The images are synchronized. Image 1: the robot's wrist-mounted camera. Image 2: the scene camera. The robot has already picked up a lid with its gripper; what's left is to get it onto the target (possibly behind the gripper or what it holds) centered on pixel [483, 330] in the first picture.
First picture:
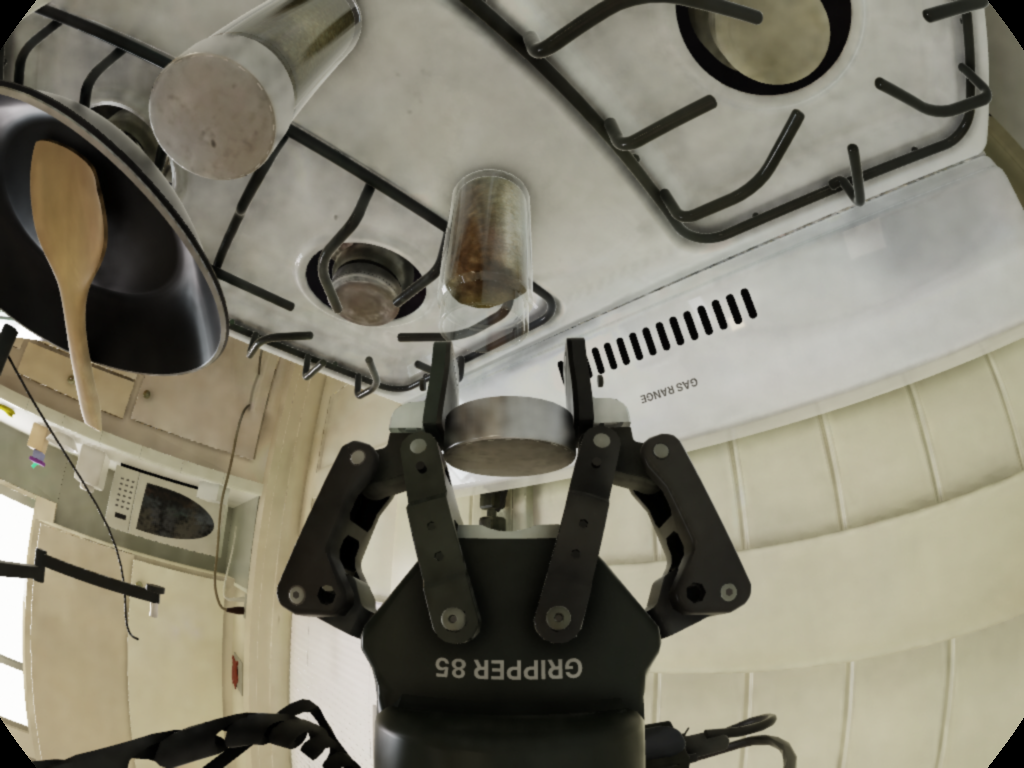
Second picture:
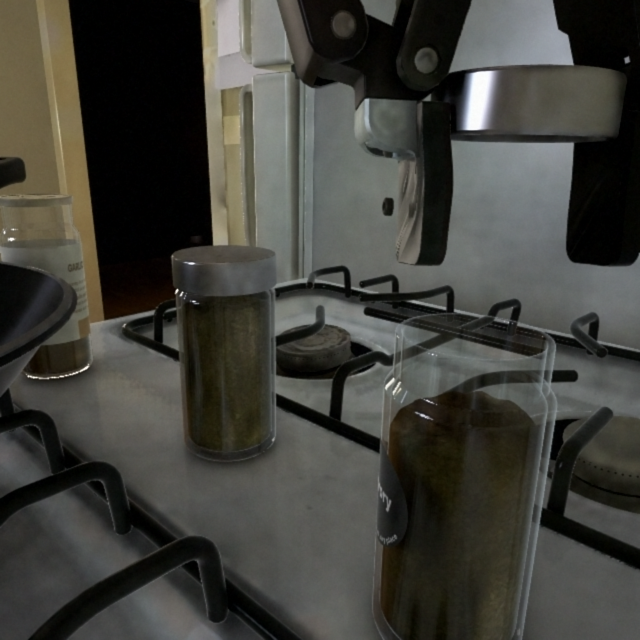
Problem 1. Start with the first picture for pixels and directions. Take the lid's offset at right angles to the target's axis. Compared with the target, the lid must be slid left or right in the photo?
Left
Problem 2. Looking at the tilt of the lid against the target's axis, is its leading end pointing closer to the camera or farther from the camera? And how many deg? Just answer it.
farther, 1°
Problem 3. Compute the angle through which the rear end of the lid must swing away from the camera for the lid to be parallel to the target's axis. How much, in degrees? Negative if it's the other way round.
1
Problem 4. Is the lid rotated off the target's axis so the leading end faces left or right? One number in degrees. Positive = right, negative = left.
-1
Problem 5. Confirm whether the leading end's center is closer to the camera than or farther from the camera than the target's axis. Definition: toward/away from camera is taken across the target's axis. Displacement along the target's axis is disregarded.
closer
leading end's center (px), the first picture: (509, 422)
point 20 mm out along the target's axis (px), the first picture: (481, 371)
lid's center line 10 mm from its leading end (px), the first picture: (509, 449)
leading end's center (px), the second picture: (518, 139)
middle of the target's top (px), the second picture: (473, 334)
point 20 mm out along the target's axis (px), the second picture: (481, 255)
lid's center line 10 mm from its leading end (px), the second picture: (522, 96)
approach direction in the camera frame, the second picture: [-0.02, 0.96, 0.29]
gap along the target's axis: 47.2 mm
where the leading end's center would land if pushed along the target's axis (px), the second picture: (497, 318)
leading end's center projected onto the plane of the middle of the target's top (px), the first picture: (510, 311)
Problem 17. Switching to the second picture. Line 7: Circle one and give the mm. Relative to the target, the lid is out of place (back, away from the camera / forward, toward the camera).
Back, away from the camera, 16.6 mm
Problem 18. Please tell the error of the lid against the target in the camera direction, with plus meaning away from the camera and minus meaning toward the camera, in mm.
+16.6 mm
